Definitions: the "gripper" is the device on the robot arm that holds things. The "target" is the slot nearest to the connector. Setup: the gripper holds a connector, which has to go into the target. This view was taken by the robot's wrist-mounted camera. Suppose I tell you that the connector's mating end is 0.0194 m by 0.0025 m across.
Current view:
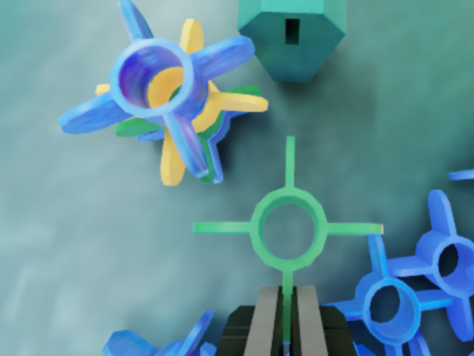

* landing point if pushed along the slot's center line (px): (293, 47)
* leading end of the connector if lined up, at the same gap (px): (288, 133)

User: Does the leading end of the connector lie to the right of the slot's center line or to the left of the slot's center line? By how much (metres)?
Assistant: right, 0.001 m

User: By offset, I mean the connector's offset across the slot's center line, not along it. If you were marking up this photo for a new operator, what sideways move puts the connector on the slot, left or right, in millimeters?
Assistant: Left, 1 mm
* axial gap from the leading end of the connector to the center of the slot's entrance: 0.032 m
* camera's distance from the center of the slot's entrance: 11.7 cm
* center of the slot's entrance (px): (291, 32)
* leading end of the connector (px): (290, 138)

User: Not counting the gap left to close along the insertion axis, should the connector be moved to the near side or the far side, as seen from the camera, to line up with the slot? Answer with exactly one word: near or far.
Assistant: near

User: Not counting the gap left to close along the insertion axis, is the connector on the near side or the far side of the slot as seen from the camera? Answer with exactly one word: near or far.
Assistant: far

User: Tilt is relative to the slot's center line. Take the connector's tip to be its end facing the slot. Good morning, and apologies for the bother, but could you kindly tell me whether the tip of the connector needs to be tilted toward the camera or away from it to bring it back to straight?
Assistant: Toward

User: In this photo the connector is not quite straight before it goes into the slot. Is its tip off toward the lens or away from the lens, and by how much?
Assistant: Away from the lens, 10°
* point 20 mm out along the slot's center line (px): (289, 93)
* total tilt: 10°
